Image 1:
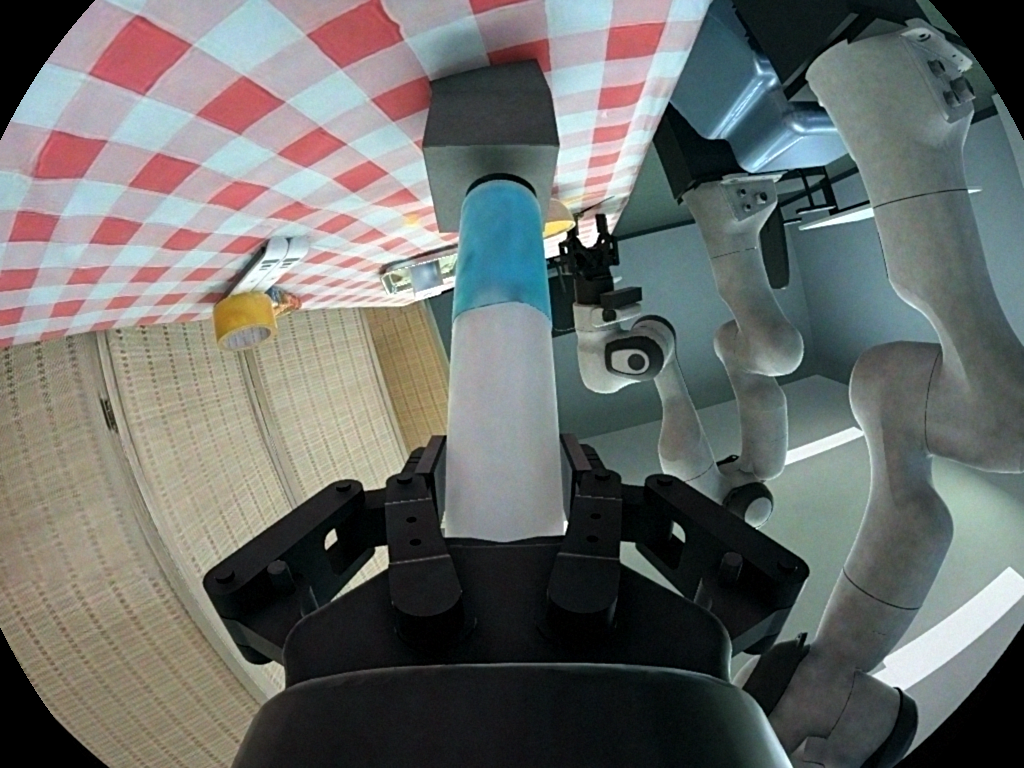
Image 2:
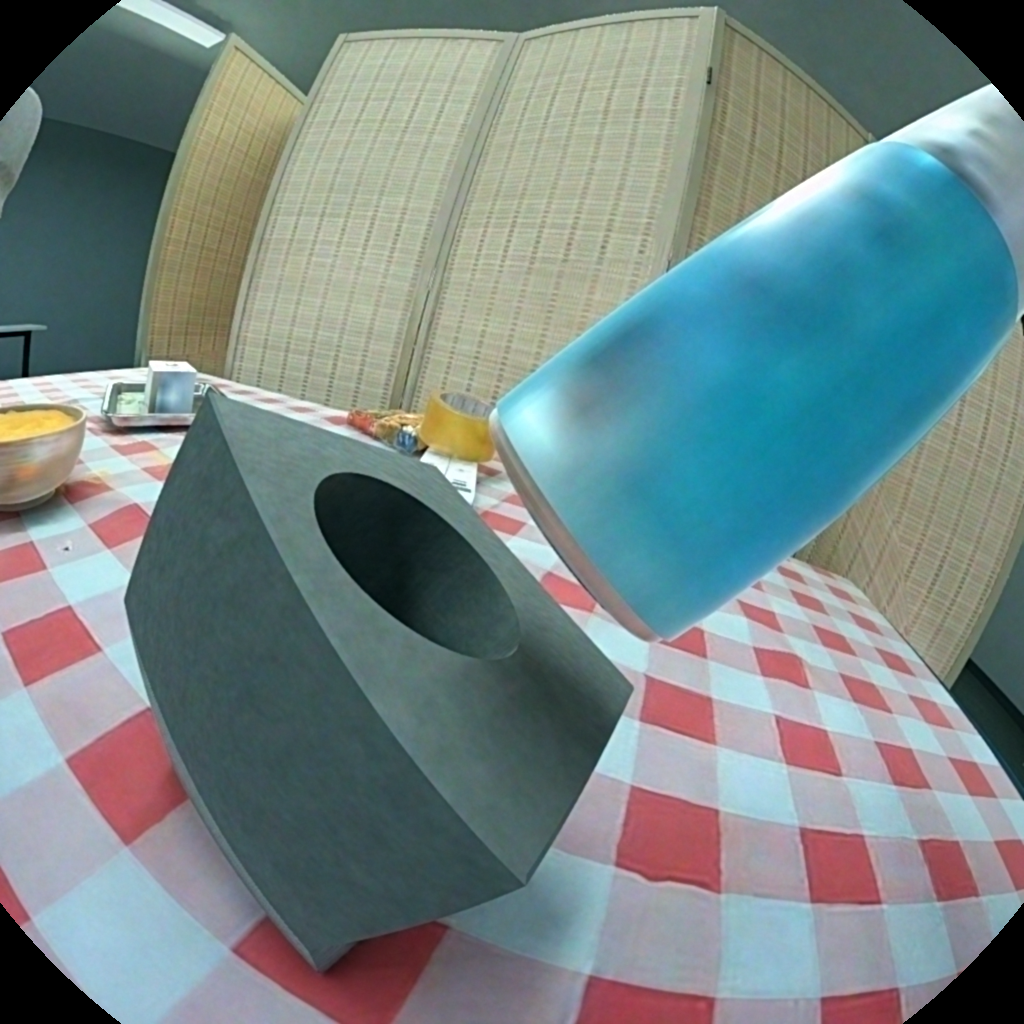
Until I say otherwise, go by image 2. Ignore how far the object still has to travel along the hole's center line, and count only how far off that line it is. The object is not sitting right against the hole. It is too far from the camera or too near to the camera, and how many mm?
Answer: Too near to the camera, by 5 mm.
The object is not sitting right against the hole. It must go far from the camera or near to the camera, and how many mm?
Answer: Far from the camera, by 5 mm.
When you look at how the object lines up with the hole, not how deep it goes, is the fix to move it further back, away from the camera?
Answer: Yes
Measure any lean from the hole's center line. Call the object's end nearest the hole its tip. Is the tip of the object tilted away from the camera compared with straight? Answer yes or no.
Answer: yes
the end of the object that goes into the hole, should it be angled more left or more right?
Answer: right
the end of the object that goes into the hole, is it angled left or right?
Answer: left
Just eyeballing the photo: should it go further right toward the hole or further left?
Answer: It should go further left.
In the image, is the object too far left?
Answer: No
